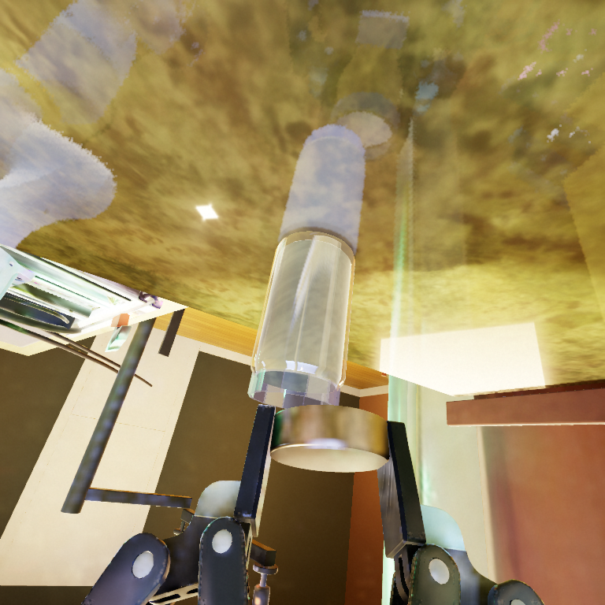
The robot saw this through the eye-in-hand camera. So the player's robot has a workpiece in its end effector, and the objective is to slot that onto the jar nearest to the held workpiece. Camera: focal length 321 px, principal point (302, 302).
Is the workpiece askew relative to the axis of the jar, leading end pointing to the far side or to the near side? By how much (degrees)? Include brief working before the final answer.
If it were straight, the workpiece would be seen about 84° from end-on
It's seen about 73° from end-on
Its back end leans 84 - 73 = 11° to the near side, so its leading end points to the far side
=> 11 degrees to the far side
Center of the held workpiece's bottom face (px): (328, 425)
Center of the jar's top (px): (292, 403)
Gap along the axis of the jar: 7.1 mm
